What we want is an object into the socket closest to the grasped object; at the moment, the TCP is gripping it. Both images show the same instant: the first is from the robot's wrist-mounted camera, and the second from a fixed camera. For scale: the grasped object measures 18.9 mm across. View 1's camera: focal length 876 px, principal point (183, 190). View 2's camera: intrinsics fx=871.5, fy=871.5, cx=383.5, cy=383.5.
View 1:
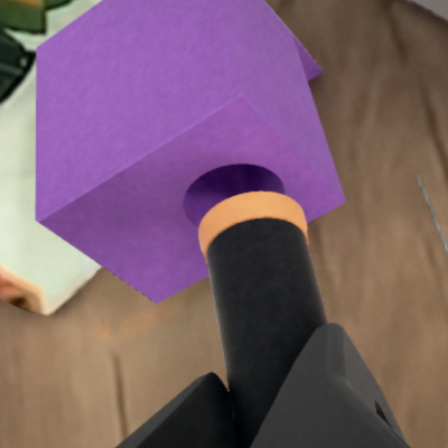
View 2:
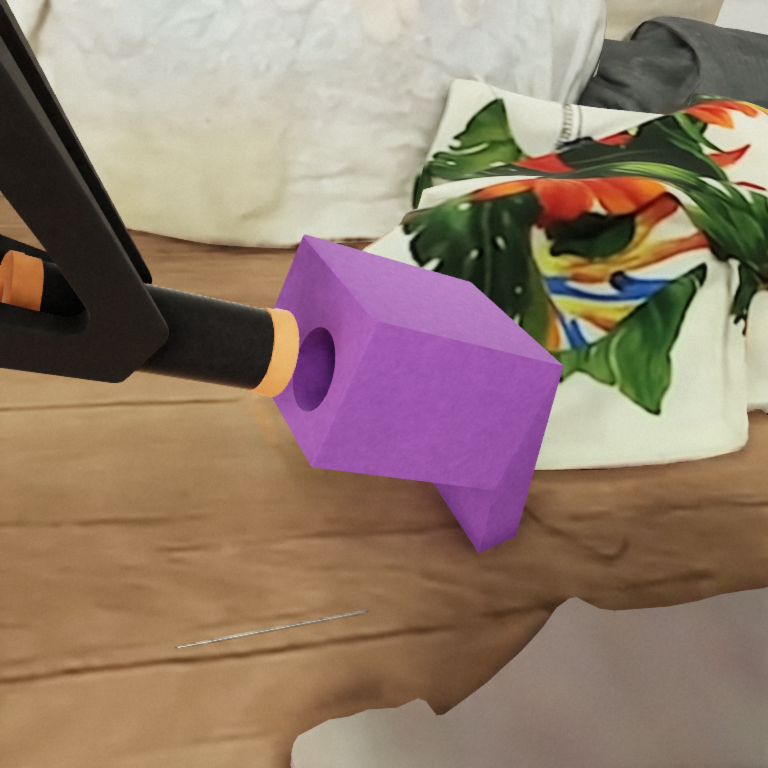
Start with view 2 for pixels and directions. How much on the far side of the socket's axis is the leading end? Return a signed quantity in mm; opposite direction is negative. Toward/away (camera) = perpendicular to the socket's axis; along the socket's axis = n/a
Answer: -5.7
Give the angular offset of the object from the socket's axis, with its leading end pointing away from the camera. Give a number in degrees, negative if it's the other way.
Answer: -0.5
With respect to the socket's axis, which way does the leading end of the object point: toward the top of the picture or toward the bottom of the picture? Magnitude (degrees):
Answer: Up, 0.7°
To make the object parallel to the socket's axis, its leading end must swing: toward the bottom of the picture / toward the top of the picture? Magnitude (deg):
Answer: Down, 0.7°
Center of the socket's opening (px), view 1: (233, 200)
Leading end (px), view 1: (251, 225)
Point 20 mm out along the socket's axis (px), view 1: (250, 283)
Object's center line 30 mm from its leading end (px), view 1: (283, 373)
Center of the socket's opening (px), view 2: (313, 369)
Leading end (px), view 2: (280, 353)
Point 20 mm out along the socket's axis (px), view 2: (232, 353)
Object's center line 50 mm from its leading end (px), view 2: (38, 308)
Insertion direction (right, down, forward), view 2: [0.83, 0.16, 0.53]
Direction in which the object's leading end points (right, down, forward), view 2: [0.84, 0.15, 0.53]
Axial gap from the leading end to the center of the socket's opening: 11.7 mm
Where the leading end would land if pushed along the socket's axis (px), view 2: (326, 363)
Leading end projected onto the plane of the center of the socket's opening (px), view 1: (241, 178)
